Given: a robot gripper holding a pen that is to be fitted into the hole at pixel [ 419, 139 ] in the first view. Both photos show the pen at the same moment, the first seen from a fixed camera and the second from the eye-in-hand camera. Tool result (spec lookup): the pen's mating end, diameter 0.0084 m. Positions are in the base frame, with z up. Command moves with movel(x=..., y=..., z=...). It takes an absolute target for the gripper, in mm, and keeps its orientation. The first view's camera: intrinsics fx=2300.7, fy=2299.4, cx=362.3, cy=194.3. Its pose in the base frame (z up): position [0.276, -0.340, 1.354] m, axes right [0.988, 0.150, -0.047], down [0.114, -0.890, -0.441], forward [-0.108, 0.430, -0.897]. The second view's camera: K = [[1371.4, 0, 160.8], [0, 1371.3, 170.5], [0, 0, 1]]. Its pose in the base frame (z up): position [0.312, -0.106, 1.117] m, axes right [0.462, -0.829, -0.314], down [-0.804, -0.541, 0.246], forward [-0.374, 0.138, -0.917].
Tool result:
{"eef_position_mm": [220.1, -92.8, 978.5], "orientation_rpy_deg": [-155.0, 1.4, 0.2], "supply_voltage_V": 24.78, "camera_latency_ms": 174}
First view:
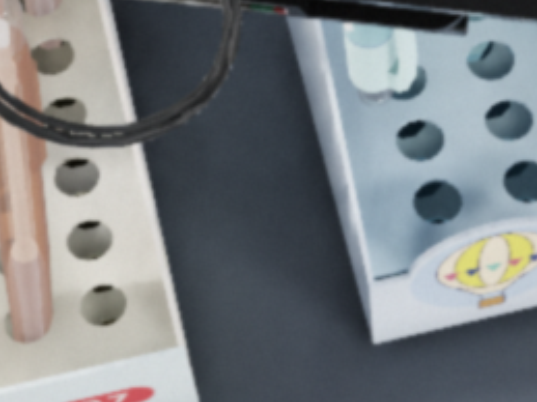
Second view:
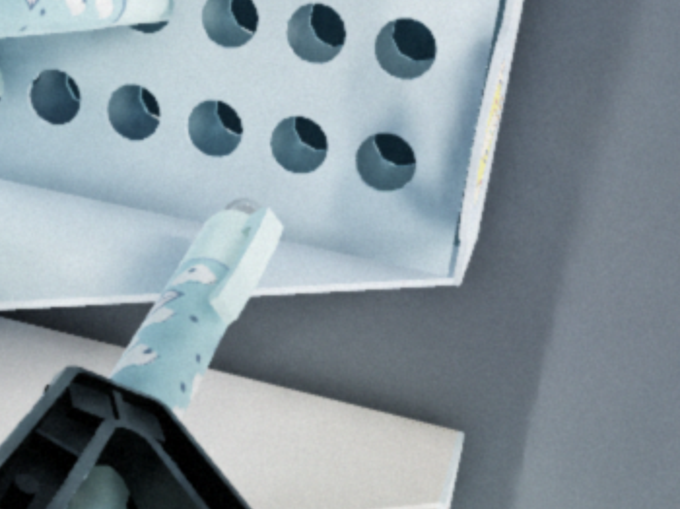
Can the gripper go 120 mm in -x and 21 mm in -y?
movel(x=100.1, y=-113.8, z=978.5)

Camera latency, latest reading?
174 ms
